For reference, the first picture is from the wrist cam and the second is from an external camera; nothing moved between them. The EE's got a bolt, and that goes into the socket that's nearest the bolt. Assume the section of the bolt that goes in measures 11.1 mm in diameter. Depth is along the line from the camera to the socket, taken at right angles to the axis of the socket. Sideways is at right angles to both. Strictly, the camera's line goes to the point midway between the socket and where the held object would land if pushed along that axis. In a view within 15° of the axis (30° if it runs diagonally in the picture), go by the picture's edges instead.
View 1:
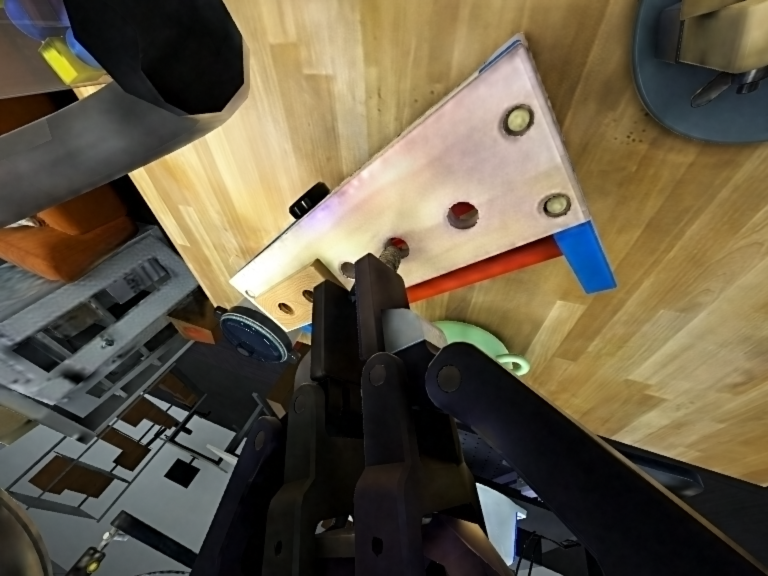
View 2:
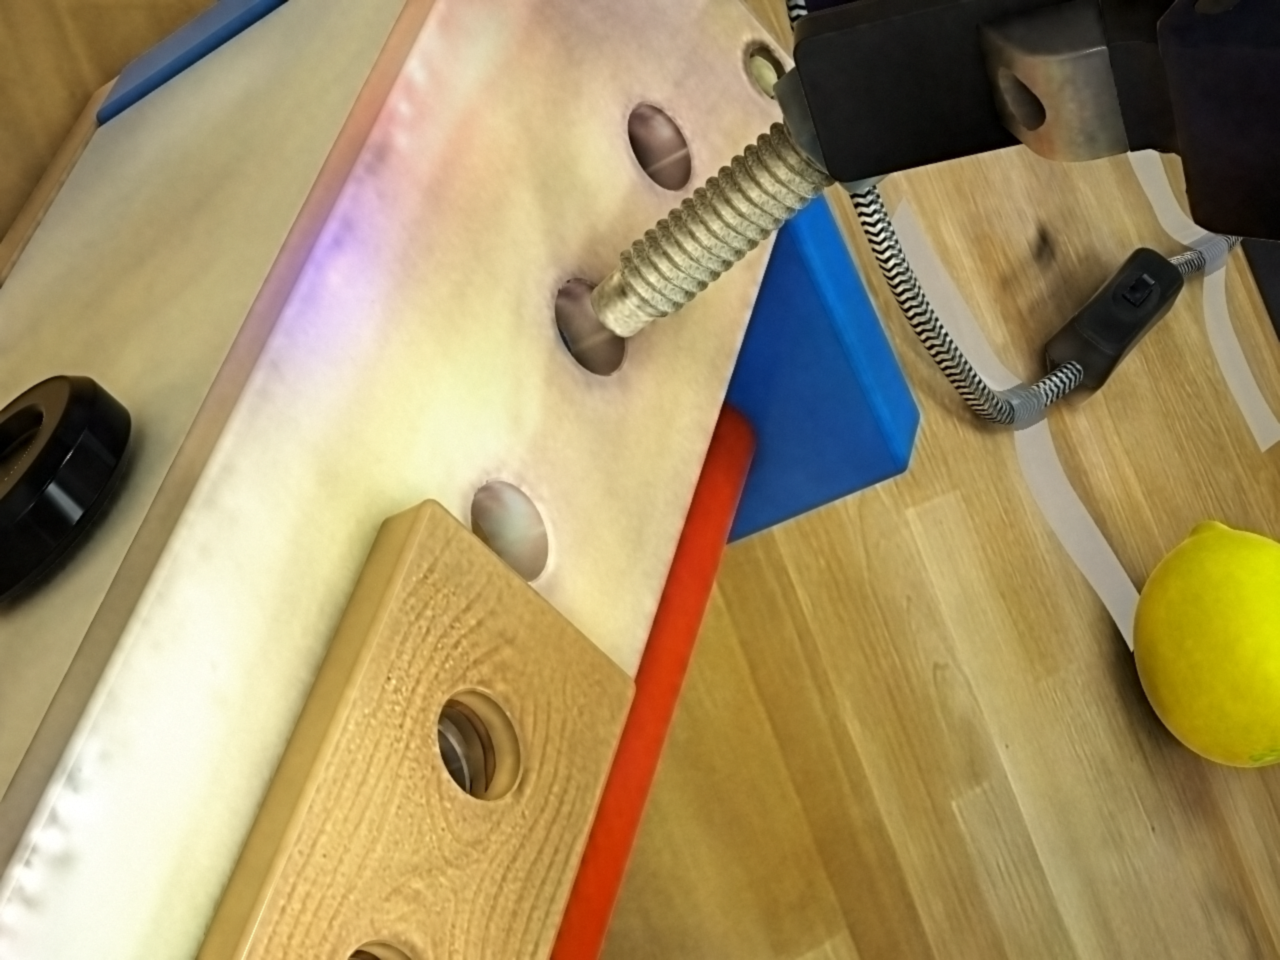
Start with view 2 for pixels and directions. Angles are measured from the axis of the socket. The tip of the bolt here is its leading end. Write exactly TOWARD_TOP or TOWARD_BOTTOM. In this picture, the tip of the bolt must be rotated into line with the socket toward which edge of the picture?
TOWARD_TOP

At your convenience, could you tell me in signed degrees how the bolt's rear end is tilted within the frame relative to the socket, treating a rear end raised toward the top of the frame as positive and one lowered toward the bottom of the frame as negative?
+12°

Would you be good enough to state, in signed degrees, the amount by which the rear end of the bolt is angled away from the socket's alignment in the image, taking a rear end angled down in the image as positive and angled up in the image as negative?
-12°

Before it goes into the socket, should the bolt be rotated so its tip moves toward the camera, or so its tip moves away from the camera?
It should be rotated so its tip moves away from the camera.
